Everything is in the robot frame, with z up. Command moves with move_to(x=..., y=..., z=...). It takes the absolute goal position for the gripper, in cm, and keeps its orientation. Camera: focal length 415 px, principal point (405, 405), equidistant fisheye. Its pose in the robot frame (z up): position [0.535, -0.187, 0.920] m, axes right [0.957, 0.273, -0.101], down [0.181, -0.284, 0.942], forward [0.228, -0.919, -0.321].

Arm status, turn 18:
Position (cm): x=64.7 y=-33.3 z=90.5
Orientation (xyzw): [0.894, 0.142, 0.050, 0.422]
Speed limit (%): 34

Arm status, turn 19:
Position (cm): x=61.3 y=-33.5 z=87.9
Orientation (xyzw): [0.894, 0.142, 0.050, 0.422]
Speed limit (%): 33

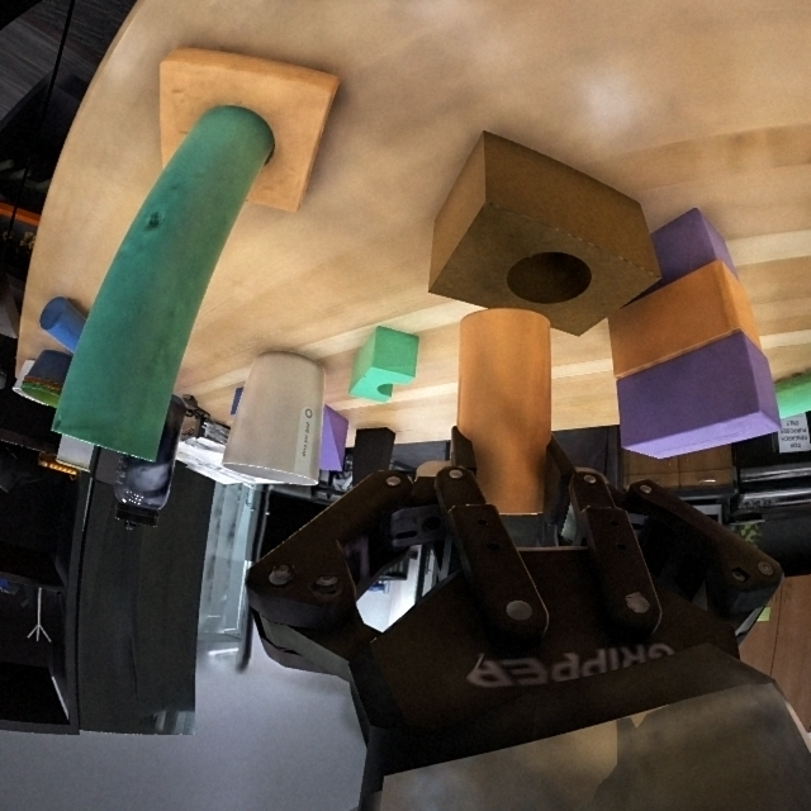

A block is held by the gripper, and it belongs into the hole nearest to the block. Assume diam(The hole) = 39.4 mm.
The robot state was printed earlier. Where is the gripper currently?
x=61.3 y=-33.5 z=87.9

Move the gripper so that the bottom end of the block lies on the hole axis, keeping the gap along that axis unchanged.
move_to(x=63.2, y=-32.8, z=87.9)
